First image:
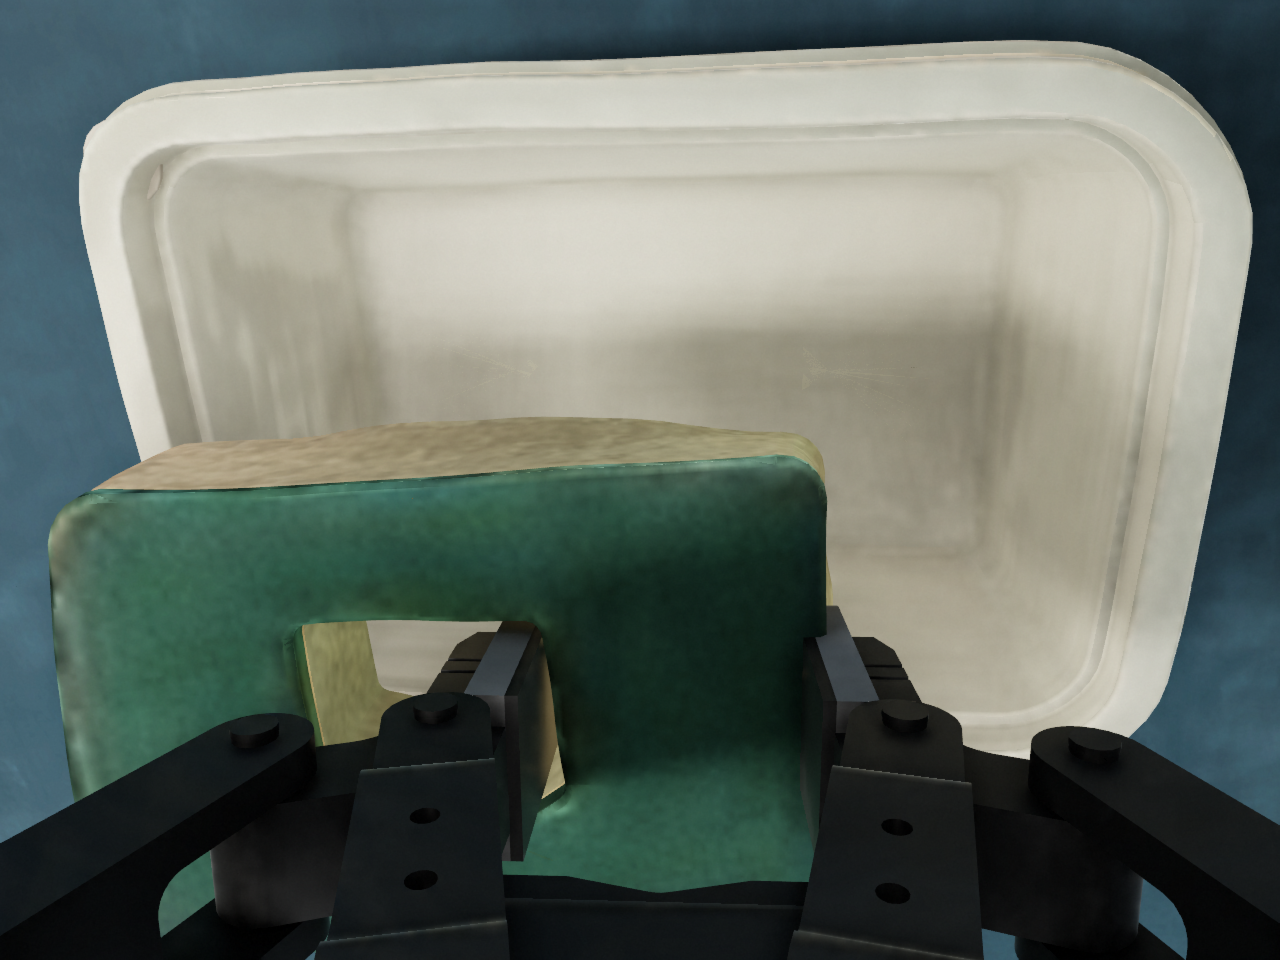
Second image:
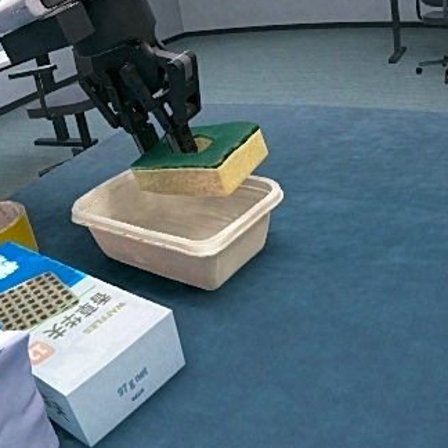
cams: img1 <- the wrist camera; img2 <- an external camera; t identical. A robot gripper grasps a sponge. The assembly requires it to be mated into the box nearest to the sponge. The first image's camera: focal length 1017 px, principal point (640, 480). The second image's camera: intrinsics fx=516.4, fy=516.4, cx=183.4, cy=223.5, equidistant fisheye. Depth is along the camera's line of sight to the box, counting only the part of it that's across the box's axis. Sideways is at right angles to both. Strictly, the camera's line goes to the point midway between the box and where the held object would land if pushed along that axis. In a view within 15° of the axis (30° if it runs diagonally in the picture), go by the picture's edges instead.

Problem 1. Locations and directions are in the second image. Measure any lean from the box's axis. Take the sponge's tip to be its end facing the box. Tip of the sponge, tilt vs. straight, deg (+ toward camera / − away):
-4°

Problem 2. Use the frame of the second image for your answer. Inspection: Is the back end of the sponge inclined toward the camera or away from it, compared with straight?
The back end is inclined 4° toward the camera.

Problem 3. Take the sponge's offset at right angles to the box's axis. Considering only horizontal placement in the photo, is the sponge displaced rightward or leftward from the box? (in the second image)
It's displaced rightward.

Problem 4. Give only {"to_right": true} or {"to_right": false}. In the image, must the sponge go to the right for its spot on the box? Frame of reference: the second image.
{"to_right": false}

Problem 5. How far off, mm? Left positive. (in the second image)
-31 mm

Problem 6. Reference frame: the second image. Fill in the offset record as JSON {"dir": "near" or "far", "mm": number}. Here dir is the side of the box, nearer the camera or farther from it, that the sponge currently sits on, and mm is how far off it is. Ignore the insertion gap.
{"dir": "far", "mm": 2}

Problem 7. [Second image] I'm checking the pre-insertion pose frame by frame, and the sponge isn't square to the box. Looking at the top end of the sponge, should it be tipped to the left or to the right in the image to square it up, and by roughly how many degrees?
To the right, about 12°

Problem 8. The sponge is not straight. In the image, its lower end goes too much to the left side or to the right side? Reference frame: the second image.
right

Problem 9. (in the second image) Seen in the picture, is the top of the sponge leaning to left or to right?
left
